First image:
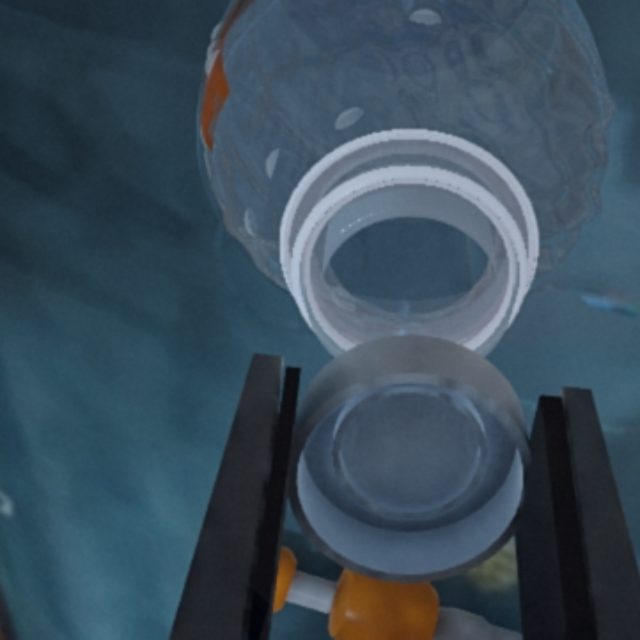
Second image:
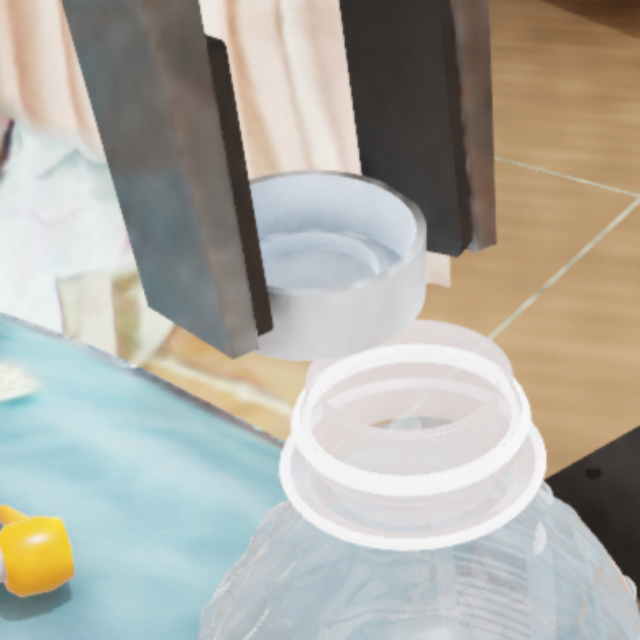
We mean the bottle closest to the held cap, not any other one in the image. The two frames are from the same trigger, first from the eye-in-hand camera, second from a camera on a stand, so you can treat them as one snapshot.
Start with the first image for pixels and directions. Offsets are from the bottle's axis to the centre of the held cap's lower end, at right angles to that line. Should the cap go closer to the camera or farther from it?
Closer

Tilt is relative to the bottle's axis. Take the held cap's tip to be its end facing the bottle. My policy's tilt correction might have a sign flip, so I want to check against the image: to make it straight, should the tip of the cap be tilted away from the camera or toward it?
The tip should be tilted toward the camera.
